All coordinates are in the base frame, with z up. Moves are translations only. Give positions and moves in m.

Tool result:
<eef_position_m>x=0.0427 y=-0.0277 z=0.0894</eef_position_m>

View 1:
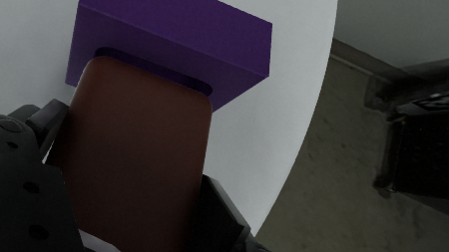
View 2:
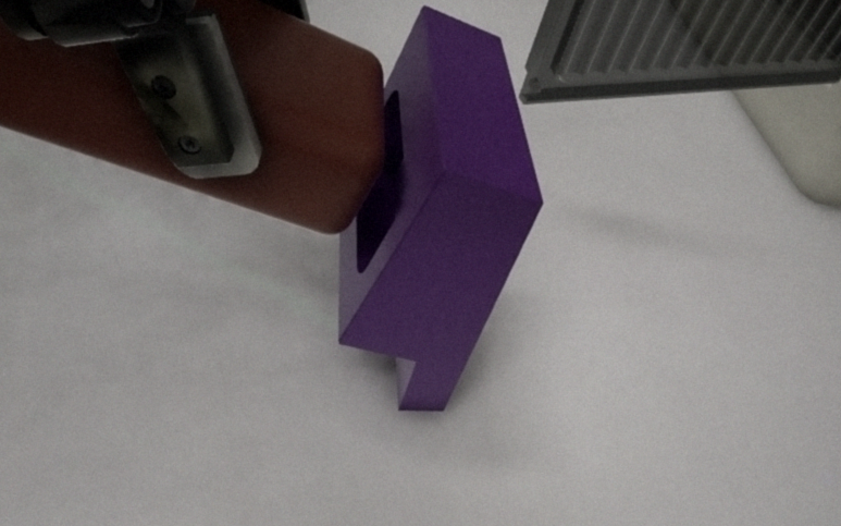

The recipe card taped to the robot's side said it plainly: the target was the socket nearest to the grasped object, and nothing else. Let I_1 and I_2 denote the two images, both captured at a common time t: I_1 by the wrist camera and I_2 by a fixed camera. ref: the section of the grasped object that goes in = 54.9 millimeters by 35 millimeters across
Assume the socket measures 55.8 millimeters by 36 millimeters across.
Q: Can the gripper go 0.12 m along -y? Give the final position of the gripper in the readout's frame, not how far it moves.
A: x=0.0427 y=-0.1477 z=0.0894
